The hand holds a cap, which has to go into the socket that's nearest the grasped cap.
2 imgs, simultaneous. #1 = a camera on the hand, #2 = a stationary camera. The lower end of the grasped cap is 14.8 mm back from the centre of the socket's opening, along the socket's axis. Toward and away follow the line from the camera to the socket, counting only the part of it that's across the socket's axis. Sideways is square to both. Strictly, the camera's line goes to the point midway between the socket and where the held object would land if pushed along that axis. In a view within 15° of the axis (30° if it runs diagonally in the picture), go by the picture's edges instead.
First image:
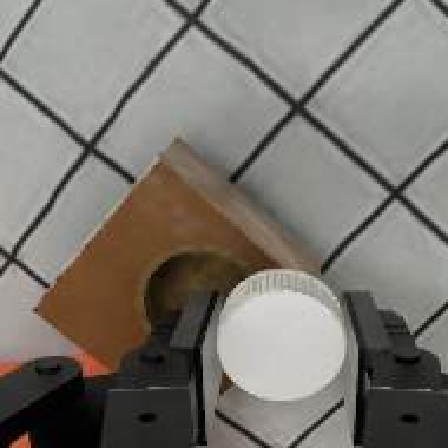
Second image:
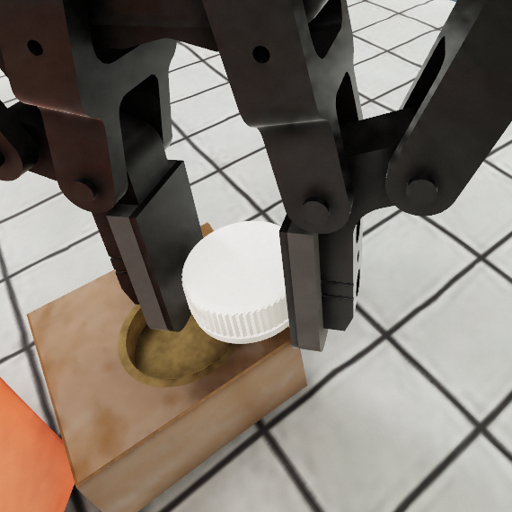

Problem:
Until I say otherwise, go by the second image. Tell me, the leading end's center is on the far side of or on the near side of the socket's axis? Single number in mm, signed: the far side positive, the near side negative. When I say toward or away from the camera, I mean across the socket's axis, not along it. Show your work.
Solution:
The second image: leading end at [250, 293], socket at [183, 325]
The first image: leading end at [281, 324], socket at [201, 305]
Let g be the gap along the axis, d the offset away from the second image's camera, and s the offset to the right in the second image
s ≈ 18.6 mm
In the second image it looks -0.5 mm out along the axis: 0.62 g + 0.78 d - 0.08 s = -0.5
In the first image it looks -0.3 mm out along the axis: 0.47 g - 0.54 d - 0.69 s = -0.3
Solving: g = 14.7 mm, d = -10.4 mm
Answer: -10.4
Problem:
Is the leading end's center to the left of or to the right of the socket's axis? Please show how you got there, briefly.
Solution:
Leading end at [250, 293], socket at [183, 325]
Gap along the axis ≈ 14.8 mm
Pushed straight in, it lands at [259, 326]
Its miss has a component of 71.4 px right
Scale that way ≈ 3.85 px/mm
Offset = 71.4 / 3.85 = 18.5 mm
Answer: Right
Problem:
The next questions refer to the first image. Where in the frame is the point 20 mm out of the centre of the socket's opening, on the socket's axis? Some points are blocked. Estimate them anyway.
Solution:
[191, 344]
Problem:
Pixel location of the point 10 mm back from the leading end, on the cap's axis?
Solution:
[281, 344]
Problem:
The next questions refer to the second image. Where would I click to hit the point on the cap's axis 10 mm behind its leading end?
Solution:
[244, 266]
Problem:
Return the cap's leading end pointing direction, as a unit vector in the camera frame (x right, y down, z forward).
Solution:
[0.05, 0.79, 0.61]
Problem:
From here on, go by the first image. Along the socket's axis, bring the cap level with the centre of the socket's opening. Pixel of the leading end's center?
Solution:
[282, 296]
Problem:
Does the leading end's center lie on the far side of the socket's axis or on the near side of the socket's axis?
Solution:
Near side
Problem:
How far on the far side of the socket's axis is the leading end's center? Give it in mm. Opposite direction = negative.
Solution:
-5.7
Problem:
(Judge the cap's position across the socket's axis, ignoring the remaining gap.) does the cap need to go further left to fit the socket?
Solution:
yes
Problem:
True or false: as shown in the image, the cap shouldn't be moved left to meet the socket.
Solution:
False
